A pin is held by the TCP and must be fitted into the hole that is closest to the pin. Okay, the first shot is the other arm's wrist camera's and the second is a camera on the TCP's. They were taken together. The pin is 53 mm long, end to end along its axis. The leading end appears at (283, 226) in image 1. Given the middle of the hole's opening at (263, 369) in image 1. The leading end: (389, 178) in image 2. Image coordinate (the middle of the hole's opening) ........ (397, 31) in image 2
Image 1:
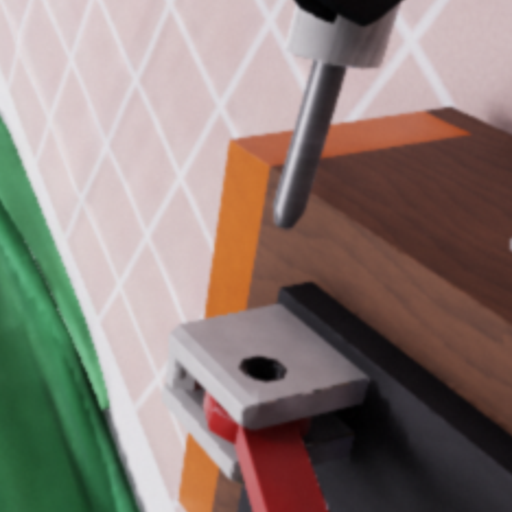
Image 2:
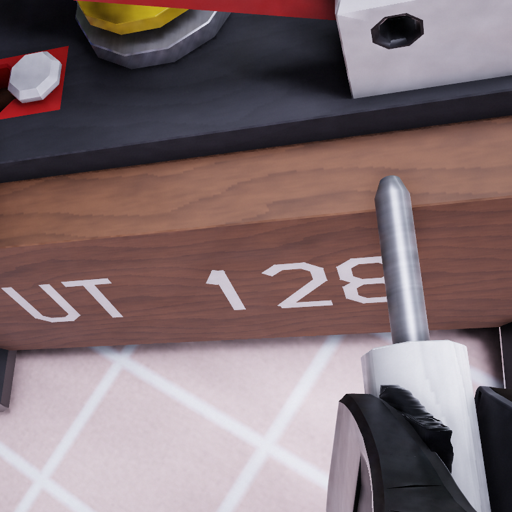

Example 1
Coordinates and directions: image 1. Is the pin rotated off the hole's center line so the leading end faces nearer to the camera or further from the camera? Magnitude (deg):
Nearer, 9.5°
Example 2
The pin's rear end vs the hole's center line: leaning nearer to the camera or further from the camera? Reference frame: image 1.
Further
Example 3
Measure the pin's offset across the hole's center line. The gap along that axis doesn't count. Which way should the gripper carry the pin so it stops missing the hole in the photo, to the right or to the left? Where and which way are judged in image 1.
It should carry it to the right.
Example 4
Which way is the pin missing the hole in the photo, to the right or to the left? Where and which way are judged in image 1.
It's missing it to the left.
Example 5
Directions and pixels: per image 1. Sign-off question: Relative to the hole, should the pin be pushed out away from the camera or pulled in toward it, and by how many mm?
Out away from the camera, 3 mm
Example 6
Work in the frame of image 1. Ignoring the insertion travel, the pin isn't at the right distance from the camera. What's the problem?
It's too close to the camera.
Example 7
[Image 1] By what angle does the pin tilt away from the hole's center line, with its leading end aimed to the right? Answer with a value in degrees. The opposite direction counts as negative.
-5.2
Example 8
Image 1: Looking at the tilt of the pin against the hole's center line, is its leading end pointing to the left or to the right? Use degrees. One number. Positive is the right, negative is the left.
-5.2
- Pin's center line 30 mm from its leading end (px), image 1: (339, 31)
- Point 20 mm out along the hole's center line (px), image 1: (281, 269)
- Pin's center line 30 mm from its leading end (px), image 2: (415, 377)
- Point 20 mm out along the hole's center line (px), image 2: (401, 134)
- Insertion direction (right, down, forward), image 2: [0.10, -0.92, 0.38]
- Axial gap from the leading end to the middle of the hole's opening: 29 mm
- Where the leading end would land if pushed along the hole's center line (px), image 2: (383, 22)
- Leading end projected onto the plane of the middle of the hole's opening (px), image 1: (255, 377)
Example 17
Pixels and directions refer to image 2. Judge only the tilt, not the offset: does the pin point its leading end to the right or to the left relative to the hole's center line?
Left
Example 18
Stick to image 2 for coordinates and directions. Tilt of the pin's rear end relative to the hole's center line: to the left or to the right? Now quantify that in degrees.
Right, 4.6°
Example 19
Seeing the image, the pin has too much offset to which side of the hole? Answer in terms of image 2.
The left
